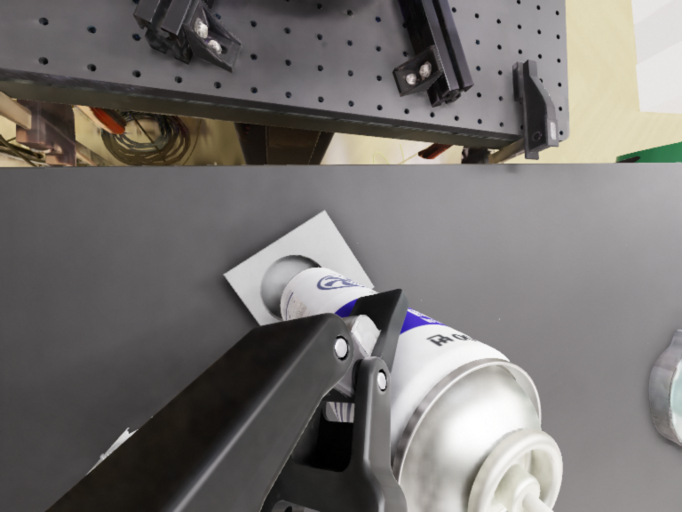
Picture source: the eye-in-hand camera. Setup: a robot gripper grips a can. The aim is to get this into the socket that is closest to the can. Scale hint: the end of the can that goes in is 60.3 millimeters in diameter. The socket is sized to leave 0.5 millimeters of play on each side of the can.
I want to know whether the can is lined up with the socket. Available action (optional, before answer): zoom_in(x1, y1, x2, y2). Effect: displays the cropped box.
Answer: zoom_in(190, 192, 510, 512)
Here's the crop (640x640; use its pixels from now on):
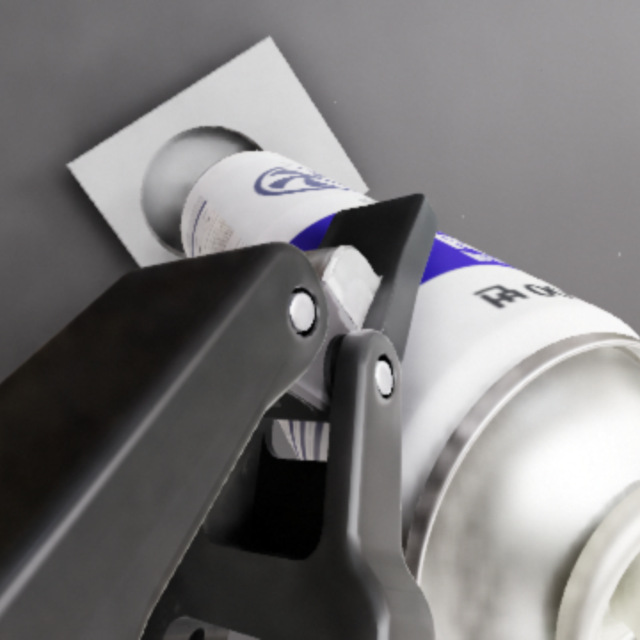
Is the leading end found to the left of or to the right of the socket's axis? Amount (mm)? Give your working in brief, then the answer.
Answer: Leading end at [249, 217], socket at [211, 194]
Gap along the axis ≈ 13.4 mm
Pushed straight in, it lands at [244, 213]
Its miss has a component of 33.6 px to the right
Scale that way ≈ 2.23 px/mm
Offset = 33.6 / 2.23 = 15.1 mm
So: 15.1 mm right
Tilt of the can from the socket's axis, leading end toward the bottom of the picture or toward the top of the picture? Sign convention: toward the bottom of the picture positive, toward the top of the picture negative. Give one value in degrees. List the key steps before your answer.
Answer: Leading end at [249, 217]
50 mm back along its center line: [291, 256]
If it were straight, that would be at [272, 238]
The difference has a component of 20.2 px toward the bottom of the picture
At about 2.92 px/mm, that's 20.2 / 2.92 = 6.9 mm
Its back end leans asin(6.9 / 50) = 8° that way, so its leading end points toward the top of the picture
So: -8
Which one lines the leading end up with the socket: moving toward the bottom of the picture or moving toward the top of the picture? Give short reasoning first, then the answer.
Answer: Leading end at [249, 217], socket at [211, 194]
Gap along the axis ≈ 13.4 mm
Pushed straight in, it lands at [244, 213]
Its miss has a component of 20.6 px toward the bottom of the picture
Scale that way ≈ 2.23 px/mm
Offset = 20.6 / 2.23 = 9.2 mm
So: up
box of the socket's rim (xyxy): [139, 125, 278, 262]
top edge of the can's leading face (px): [252, 150]
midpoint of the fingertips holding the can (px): [453, 312]
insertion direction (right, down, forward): [-0.25, 0.02, 0.97]
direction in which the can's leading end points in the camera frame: [-0.38, -0.12, 0.92]
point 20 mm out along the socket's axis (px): [215, 198]
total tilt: 11 degrees
